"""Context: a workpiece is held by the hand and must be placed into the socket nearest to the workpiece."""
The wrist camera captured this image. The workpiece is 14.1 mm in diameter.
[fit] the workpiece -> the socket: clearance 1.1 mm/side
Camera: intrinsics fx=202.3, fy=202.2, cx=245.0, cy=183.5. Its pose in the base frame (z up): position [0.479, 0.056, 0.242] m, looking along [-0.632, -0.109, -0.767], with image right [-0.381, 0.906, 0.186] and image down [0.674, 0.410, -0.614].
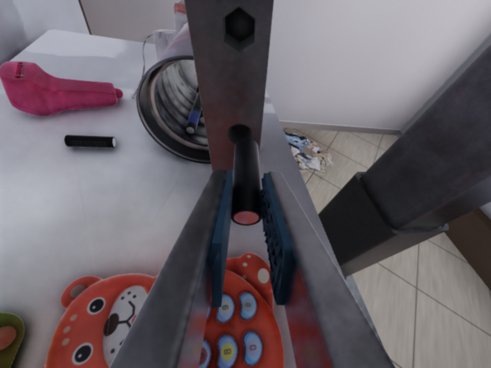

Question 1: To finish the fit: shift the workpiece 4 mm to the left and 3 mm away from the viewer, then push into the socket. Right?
Yes. It's already straight, so go ahead.
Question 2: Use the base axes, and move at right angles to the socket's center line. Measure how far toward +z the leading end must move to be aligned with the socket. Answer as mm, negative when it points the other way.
-3
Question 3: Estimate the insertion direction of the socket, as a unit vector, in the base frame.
[-0.93, -0.37, 0.00]
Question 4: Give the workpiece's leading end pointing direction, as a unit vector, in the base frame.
[-0.93, -0.38, -0.03]
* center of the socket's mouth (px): [239, 134]
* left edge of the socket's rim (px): [227, 134]
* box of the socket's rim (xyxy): [227, 124, 252, 144]
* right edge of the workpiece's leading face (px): [257, 146]
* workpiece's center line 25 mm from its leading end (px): [246, 176]
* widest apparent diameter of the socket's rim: 25 px
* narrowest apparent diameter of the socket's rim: 20 px
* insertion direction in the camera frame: [0.02, -0.78, 0.63]
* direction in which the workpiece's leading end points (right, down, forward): [0.00, -0.76, 0.65]
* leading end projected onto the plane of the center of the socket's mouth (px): [246, 131]
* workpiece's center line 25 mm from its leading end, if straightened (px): [245, 176]
